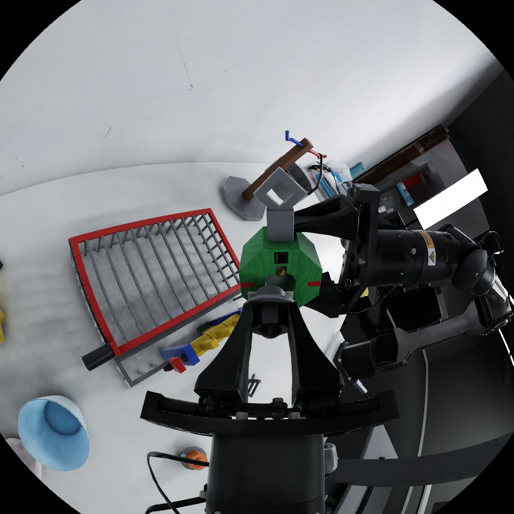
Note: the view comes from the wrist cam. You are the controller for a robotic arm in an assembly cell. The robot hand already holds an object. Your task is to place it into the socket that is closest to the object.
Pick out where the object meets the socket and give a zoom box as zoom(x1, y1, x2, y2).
zoom(180, 240, 310, 370)
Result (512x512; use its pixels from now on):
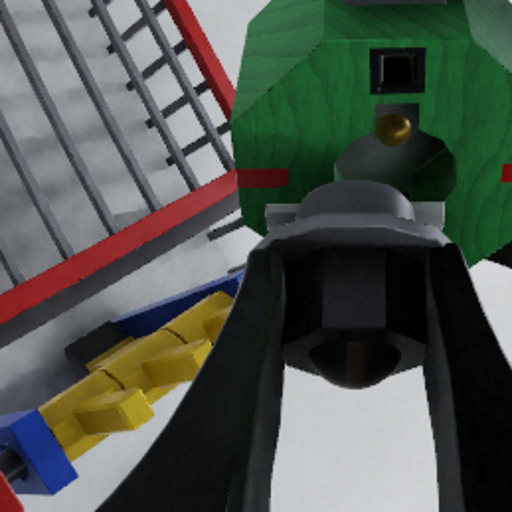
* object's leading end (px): (355, 207)
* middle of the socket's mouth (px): (396, 175)
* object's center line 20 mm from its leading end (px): (355, 297)
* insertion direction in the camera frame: [0.04, -0.56, 0.83]
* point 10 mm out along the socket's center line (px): (398, 208)
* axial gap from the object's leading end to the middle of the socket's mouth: 7 mm
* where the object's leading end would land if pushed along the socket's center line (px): (354, 184)
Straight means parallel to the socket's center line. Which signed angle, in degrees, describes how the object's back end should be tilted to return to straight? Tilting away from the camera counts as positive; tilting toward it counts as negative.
-15°
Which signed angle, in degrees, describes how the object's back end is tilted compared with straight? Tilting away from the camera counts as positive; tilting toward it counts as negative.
+15°
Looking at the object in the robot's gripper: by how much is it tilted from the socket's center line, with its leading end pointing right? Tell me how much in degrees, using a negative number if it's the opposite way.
1
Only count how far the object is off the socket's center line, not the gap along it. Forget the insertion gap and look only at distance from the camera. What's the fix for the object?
Move it toward the camera.
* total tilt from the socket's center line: 15°
